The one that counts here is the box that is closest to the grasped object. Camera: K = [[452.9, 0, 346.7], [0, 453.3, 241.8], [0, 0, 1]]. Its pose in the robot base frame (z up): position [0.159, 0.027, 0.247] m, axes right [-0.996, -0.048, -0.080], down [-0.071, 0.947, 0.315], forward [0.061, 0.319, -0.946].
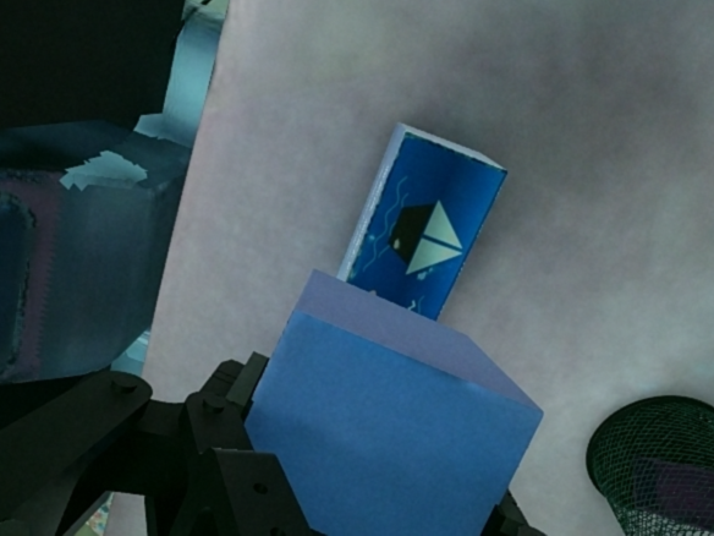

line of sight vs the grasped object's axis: 21°
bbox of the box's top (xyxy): [255, 129, 511, 533]

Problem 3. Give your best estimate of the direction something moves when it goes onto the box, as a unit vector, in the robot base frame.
[0.00, 0.00, -1.00]

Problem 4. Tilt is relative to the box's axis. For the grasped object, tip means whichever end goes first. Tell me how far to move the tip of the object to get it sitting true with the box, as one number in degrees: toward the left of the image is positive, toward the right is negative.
-4°

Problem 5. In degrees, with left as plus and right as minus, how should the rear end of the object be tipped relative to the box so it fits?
+4°
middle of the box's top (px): [363, 365]
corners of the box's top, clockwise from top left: [403, 129], [511, 171], [334, 533], [255, 506]

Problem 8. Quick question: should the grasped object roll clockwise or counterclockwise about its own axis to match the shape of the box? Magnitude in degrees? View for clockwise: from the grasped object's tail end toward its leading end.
counterclockwise, 5°

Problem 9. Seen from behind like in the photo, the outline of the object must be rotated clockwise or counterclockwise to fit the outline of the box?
counterclockwise
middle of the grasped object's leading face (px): [355, 377]

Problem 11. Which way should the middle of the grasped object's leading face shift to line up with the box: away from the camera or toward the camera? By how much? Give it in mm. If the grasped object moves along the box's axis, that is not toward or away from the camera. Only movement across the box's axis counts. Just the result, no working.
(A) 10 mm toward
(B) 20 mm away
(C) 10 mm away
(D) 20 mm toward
C
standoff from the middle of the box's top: 24 mm
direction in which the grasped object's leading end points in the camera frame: [-0.01, -0.08, 1.00]

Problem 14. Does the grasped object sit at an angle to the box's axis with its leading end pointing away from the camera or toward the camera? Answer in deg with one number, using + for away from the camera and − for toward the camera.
14

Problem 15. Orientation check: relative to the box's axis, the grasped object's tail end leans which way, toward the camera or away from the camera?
toward
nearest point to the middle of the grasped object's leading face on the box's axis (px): [360, 399]
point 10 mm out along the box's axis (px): [362, 378]
